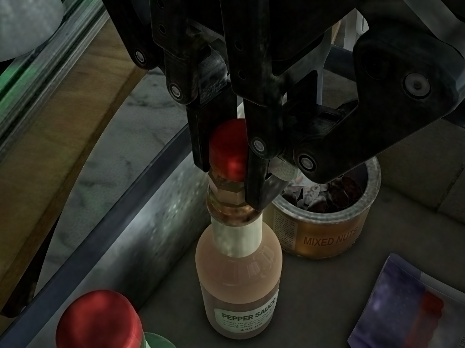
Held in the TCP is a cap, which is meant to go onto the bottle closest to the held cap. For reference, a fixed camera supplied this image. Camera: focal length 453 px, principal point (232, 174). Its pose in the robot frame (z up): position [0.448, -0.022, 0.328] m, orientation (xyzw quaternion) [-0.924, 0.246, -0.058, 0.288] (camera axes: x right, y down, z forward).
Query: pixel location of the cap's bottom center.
(240, 159)

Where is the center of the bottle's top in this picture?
(233, 170)

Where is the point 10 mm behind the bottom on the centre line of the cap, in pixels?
(240, 142)

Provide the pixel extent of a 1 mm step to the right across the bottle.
2.4

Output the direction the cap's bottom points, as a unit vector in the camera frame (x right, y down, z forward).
[0.03, 0.64, 0.77]

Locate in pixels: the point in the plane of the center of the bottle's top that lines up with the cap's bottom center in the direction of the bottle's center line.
(240, 162)

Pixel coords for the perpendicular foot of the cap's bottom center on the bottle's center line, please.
(233, 168)

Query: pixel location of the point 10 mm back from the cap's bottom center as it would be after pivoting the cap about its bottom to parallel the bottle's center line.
(240, 144)

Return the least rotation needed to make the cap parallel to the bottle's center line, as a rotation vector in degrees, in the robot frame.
[5, -3, 0]

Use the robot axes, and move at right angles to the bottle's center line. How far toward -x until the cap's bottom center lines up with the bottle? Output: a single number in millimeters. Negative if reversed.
4.7

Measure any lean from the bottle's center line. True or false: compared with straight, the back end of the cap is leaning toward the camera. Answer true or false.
false

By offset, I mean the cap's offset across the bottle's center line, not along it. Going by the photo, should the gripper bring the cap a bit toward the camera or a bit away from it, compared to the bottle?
A bit toward the camera, 4.1 mm.

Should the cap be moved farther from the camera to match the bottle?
No

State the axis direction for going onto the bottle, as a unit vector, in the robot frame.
[0.00, 0.00, -1.00]
